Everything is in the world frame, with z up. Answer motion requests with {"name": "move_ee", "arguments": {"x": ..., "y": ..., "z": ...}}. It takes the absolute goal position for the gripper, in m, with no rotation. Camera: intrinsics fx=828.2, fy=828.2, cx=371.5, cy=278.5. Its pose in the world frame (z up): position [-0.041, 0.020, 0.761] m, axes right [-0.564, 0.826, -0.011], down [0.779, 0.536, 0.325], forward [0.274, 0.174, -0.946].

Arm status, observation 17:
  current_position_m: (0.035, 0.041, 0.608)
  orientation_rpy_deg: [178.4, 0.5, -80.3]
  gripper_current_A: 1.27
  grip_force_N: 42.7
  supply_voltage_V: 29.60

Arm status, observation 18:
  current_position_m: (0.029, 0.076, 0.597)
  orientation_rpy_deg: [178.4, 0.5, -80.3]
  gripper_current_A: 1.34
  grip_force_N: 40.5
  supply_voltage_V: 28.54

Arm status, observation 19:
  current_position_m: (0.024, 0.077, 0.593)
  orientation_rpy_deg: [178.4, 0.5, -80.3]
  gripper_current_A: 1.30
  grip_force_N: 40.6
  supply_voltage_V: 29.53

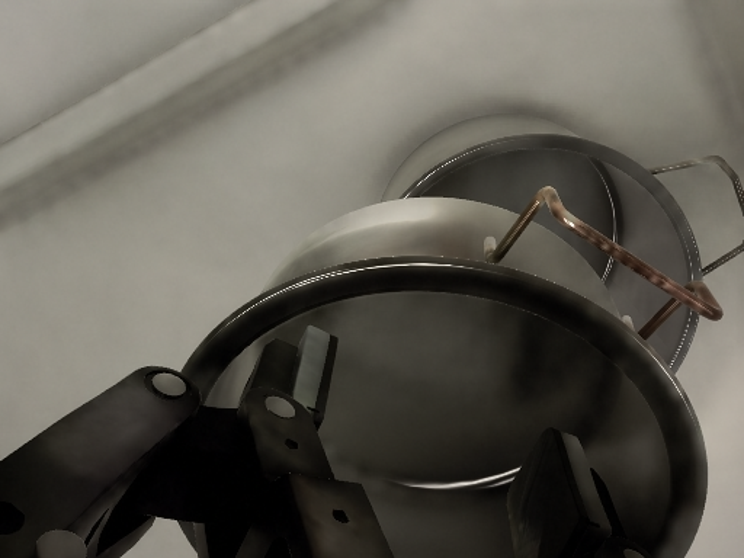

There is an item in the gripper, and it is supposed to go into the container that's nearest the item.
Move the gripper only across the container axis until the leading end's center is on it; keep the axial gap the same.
{"name": "move_ee", "arguments": {"x": 0.010, "y": 0.103, "z": 0.593}}

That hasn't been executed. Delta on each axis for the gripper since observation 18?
(-0.005, 0.001, -0.004)
